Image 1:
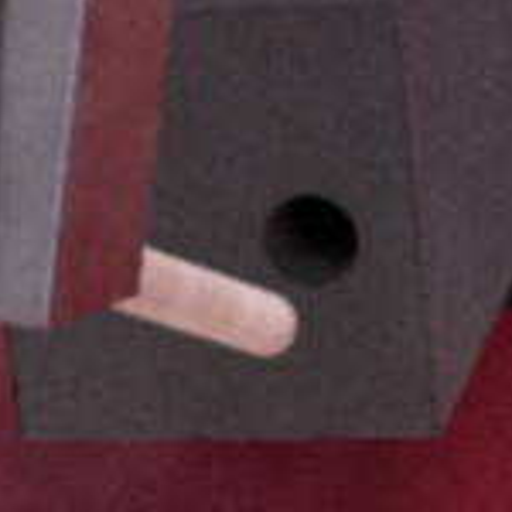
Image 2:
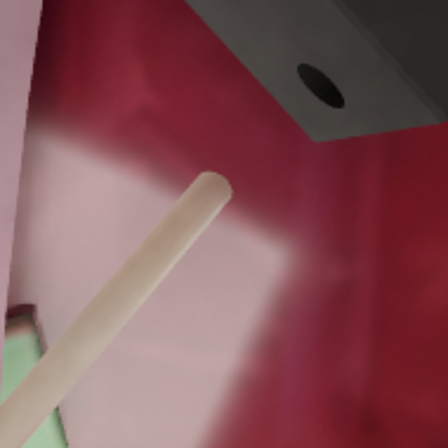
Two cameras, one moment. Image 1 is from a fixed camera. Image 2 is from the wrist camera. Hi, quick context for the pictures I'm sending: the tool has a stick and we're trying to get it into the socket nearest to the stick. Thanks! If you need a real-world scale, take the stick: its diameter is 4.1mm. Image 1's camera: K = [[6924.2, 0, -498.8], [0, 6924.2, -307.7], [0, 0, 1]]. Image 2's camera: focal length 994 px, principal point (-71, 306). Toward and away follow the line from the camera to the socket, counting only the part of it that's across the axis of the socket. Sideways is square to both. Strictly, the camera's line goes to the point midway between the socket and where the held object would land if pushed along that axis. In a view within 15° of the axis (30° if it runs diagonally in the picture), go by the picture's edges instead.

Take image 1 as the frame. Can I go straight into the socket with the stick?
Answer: Not yet. Tilt the stick's back end 13° right and 22° away from the camera, pivoting on its leading end. Then slide it straight in.
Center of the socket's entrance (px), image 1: (310, 240)
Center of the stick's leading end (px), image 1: (267, 325)
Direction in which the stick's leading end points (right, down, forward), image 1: [0.32, 0.16, 0.94]
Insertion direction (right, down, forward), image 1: [0.30, -0.28, 0.91]
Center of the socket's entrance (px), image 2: (320, 86)
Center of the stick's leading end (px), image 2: (217, 183)
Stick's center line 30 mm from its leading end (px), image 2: (54, 375)
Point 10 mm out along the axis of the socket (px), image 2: (251, 150)
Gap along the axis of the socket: 15.1 mm
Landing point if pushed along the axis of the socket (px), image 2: (320, 87)
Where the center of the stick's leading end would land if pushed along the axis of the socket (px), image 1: (312, 244)

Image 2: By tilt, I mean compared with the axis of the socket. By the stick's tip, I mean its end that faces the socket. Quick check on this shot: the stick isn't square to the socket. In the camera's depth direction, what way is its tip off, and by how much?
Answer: Away from the camera, 25°

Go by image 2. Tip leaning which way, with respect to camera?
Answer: Away from the camera.
